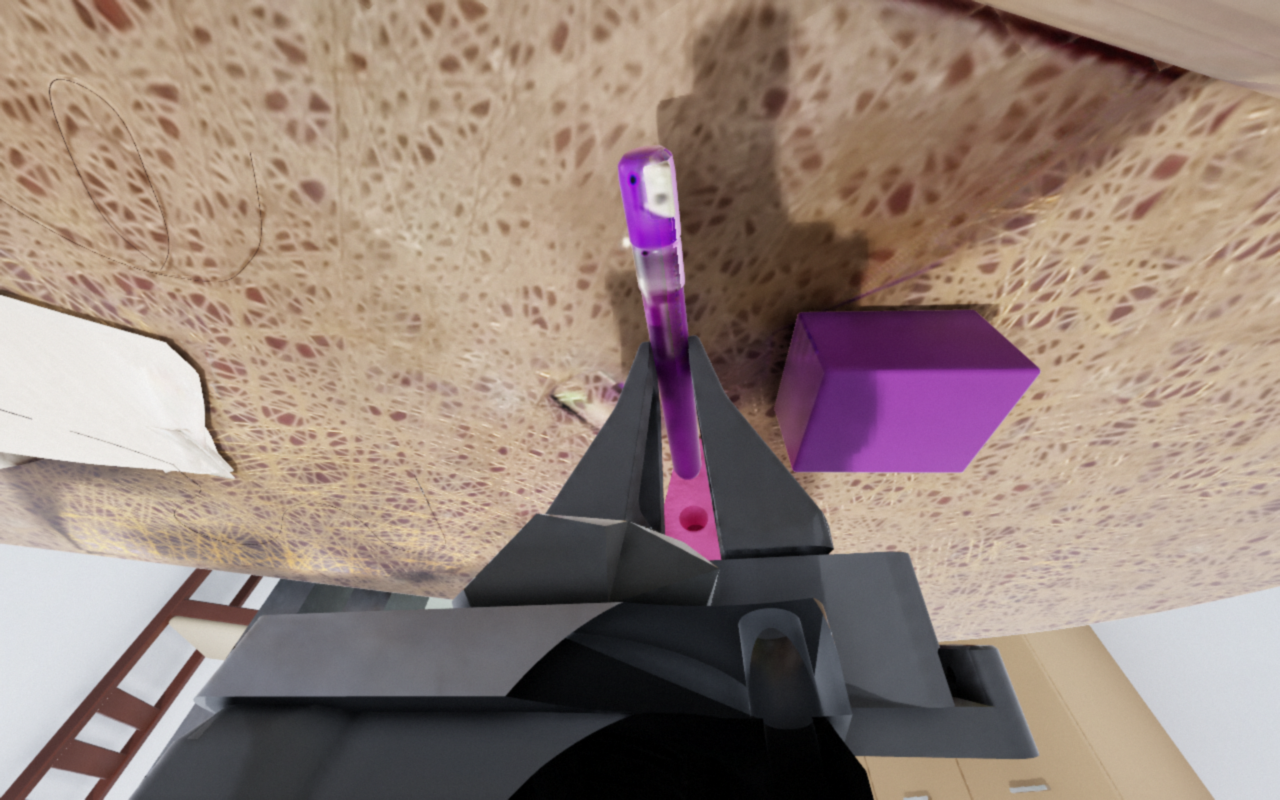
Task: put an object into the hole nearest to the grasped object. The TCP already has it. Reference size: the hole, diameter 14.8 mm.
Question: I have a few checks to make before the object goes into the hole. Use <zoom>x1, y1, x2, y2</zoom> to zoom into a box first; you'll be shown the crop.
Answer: <zoom>590, 410, 770, 590</zoom>
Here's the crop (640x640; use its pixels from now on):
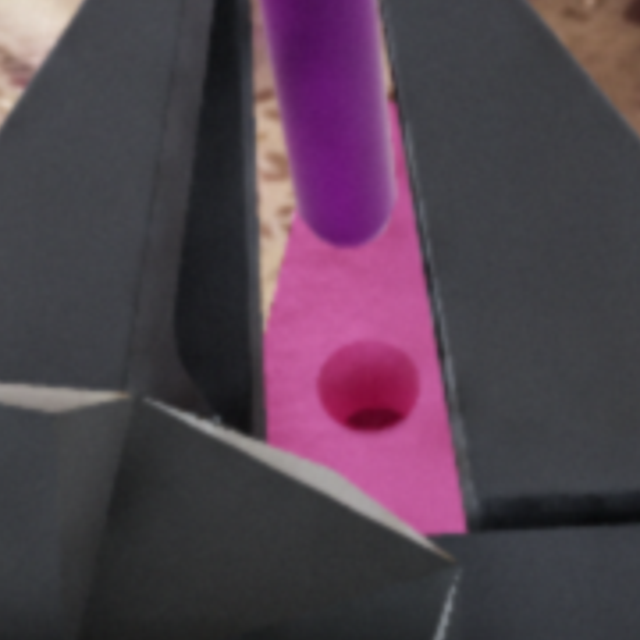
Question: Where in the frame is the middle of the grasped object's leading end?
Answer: (347, 213)
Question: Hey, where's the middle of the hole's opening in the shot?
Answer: (368, 384)
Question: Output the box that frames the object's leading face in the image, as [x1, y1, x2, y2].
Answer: [303, 176, 392, 251]
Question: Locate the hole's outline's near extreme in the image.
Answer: (374, 431)
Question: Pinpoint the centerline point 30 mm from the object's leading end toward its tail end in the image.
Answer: (327, 66)
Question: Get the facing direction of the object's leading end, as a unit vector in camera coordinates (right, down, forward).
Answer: [0.16, 0.70, 0.70]
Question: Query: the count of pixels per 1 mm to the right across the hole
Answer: 7.0
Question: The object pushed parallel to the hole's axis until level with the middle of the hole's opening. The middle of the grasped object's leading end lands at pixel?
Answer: (365, 344)
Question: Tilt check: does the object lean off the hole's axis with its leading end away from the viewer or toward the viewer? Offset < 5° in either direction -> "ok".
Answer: ok
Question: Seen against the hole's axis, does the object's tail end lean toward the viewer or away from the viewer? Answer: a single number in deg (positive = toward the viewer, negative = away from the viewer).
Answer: 3
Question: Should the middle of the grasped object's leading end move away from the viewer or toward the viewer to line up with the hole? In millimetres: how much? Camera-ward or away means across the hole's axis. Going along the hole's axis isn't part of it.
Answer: Toward, 6.6 mm
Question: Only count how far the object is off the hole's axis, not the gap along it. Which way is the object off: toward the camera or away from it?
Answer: Away from the camera, 6.6 mm.
